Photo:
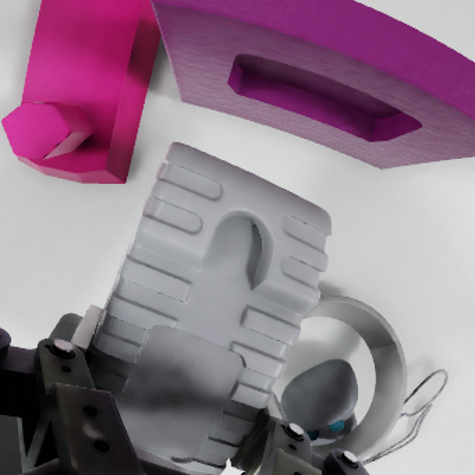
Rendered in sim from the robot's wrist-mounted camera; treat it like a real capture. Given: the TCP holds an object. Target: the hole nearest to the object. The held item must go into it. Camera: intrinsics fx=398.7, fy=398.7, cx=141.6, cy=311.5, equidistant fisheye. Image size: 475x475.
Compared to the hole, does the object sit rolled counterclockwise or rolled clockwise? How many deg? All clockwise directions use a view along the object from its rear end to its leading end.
7° clockwise
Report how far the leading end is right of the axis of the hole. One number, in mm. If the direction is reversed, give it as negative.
-16
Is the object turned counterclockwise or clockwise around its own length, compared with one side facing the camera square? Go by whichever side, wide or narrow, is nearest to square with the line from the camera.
Clockwise
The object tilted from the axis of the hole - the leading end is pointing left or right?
Right
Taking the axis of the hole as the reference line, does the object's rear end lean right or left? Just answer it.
Left
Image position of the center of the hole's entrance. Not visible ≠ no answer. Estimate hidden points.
(319, 102)
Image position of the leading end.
(251, 174)
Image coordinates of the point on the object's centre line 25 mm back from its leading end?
(222, 242)
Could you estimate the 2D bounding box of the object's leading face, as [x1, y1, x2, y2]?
[170, 138, 331, 211]
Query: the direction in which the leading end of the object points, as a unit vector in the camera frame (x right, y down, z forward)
[0.37, -0.88, -0.31]
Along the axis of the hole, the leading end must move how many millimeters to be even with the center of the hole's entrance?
32 mm
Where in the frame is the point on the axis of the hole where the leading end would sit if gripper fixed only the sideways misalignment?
(296, 189)
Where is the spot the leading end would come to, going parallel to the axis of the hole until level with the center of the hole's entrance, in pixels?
(275, 86)
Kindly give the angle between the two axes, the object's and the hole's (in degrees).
7
